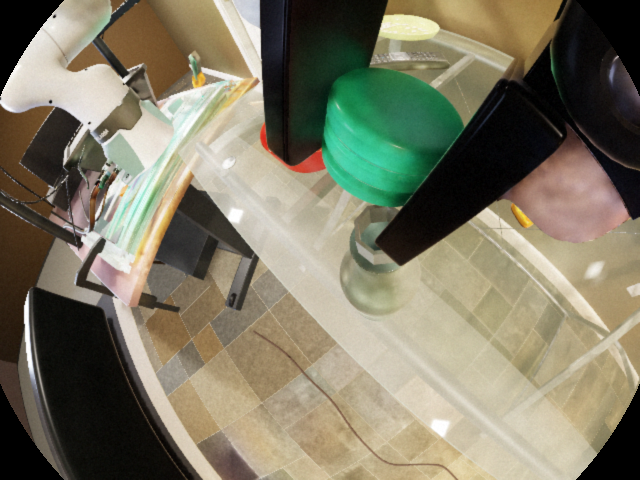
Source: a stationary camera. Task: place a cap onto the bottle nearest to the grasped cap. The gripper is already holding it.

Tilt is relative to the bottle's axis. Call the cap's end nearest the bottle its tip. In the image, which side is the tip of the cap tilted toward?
Left
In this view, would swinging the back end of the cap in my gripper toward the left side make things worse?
No
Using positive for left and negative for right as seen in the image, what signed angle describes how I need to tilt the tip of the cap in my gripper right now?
-17.4°
